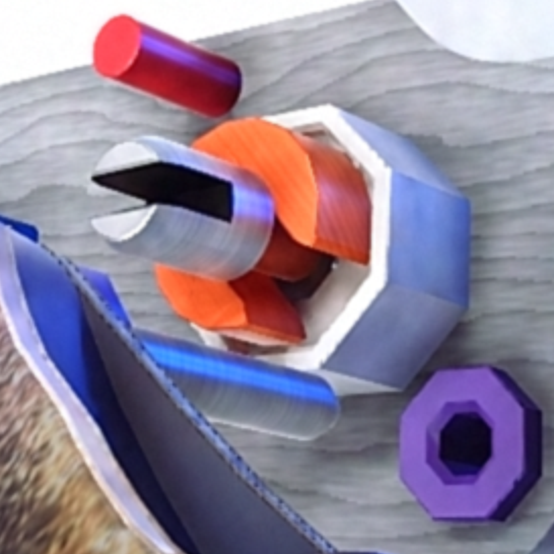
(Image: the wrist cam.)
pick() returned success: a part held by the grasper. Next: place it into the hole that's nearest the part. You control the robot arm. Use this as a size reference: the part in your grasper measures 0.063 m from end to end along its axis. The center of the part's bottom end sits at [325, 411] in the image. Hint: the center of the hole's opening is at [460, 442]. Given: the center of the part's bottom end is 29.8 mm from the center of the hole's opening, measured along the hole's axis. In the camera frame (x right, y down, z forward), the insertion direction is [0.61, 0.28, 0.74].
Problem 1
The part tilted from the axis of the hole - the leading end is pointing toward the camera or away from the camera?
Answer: away
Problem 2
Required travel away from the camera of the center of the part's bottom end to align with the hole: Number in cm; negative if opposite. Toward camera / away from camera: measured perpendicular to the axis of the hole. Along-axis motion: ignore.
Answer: 0.23
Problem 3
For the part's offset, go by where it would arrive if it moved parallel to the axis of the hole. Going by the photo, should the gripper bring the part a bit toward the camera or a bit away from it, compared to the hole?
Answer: A bit away from the camera, 2.3 mm.
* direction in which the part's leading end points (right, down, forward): [0.56, 0.29, 0.78]
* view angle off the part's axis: 34°
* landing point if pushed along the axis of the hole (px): [475, 445]
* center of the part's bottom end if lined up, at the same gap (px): [309, 407]
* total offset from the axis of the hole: 0.23 cm
